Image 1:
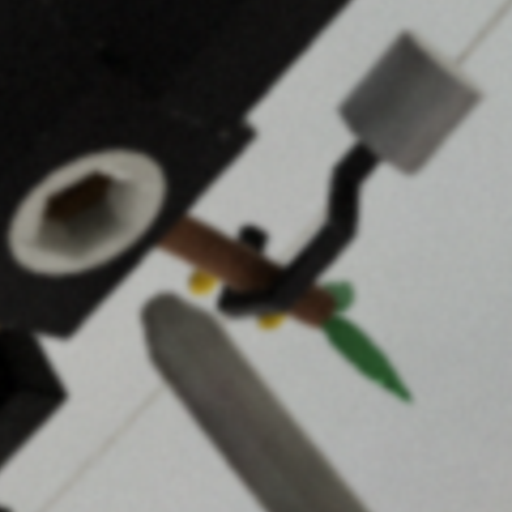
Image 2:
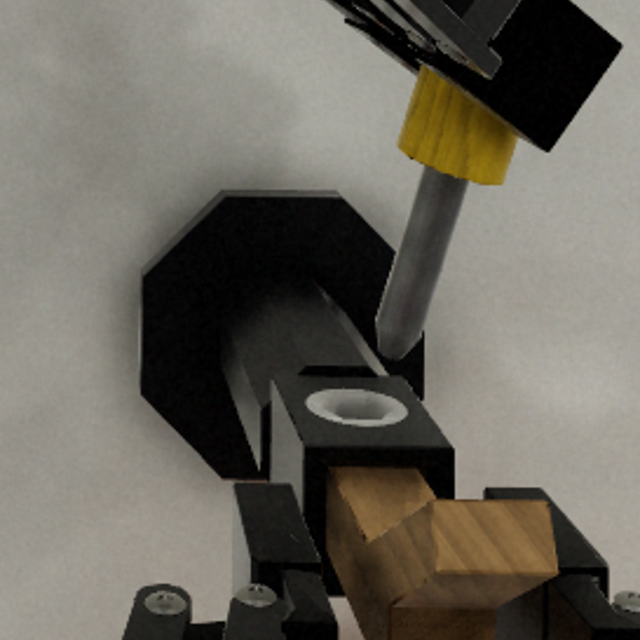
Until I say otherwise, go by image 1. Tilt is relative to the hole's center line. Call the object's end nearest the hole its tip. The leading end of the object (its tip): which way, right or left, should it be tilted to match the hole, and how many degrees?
Right, 4°

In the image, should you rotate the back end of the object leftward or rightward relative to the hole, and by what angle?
Leftward, 4°

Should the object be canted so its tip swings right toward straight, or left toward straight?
Right

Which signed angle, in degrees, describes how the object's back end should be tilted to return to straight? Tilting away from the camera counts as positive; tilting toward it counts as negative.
-15°

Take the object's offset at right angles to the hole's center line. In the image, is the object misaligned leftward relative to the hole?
No

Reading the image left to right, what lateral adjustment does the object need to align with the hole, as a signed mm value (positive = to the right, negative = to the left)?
-1 mm

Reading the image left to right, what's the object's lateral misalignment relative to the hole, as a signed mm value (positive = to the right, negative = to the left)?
+1 mm

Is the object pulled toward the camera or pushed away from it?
pushed

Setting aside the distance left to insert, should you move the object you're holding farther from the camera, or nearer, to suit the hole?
Nearer

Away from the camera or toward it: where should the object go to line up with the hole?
Toward it
